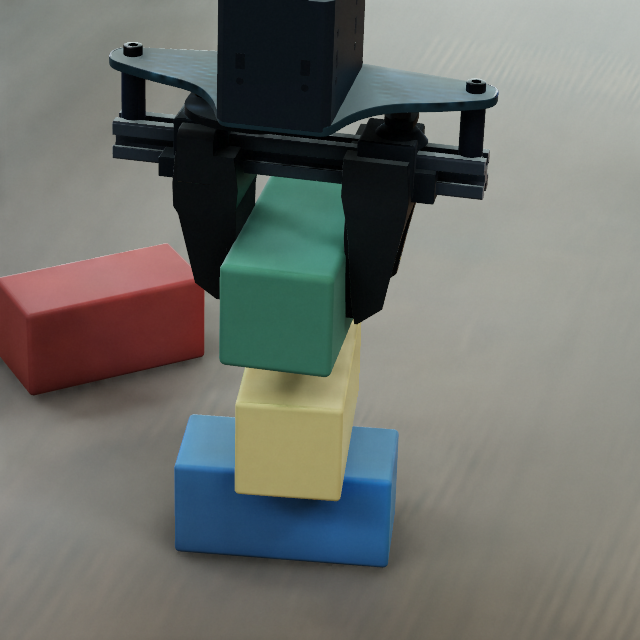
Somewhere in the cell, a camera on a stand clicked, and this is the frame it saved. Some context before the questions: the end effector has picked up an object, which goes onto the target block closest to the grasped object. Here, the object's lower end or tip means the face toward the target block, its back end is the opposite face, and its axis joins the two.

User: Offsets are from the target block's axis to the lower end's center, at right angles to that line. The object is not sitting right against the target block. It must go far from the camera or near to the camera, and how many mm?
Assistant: Far from the camera, by 5.5 mm.
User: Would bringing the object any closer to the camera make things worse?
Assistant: Yes
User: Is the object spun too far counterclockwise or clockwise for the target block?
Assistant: Clockwise
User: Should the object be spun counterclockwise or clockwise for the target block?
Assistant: Counterclockwise
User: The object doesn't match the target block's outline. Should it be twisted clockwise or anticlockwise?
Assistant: anticlockwise
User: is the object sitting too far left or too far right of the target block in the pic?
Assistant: too far left
